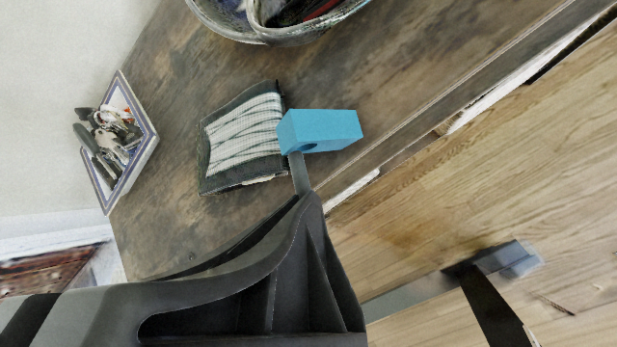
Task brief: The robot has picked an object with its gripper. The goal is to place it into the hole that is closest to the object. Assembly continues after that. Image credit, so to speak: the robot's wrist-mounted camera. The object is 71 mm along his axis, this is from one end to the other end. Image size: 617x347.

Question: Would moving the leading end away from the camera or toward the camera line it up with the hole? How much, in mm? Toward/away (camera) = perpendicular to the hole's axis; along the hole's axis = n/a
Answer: Unclear from this view: somewhere between 13.0 mm toward and 2.0 mm toward. A closer look or another angle would help.
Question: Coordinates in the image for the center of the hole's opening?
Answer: (306, 147)
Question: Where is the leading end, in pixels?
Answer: (294, 152)
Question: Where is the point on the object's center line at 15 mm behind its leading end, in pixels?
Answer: (299, 172)
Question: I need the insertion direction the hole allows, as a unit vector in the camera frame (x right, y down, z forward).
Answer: [-0.24, -0.96, 0.14]
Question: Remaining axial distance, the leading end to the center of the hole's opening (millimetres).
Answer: 0.4 mm
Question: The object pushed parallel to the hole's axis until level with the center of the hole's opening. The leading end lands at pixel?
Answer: (294, 151)
